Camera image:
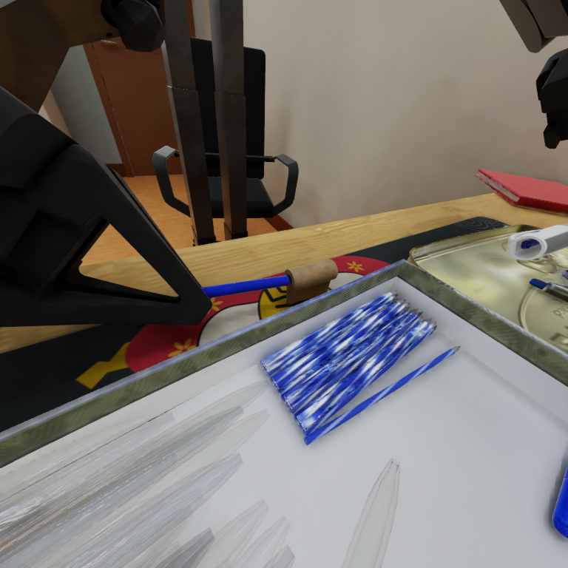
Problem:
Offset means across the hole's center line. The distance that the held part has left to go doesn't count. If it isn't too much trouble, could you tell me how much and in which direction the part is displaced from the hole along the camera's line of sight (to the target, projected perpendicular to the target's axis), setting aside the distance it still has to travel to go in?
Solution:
4.0 mm toward the camera

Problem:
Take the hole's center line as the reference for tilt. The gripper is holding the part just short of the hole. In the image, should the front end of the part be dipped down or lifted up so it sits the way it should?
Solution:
up

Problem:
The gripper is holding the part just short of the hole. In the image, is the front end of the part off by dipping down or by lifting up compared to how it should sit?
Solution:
down

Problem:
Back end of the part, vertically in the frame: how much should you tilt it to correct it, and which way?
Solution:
5°, down
